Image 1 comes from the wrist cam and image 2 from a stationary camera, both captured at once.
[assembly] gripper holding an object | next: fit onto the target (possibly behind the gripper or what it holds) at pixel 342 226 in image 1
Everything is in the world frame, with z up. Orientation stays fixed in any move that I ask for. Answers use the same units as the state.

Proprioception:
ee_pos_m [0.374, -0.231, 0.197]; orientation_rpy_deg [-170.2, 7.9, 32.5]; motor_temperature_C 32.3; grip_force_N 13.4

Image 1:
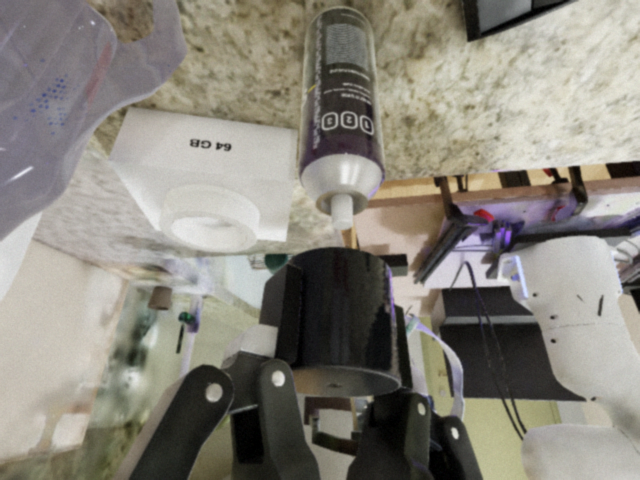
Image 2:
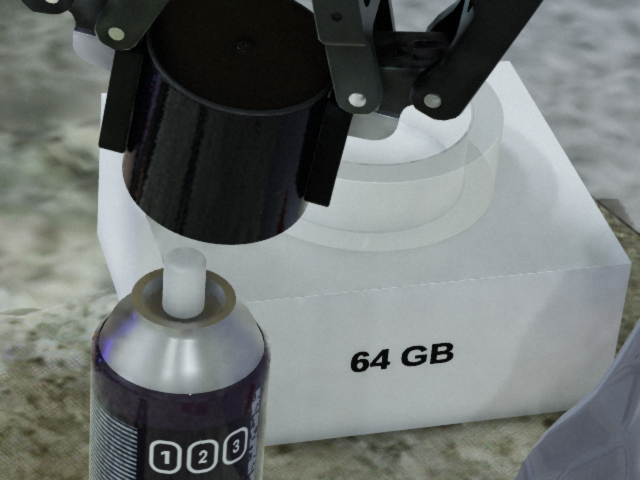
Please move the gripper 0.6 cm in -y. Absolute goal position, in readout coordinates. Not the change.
[0.374, -0.237, 0.197]
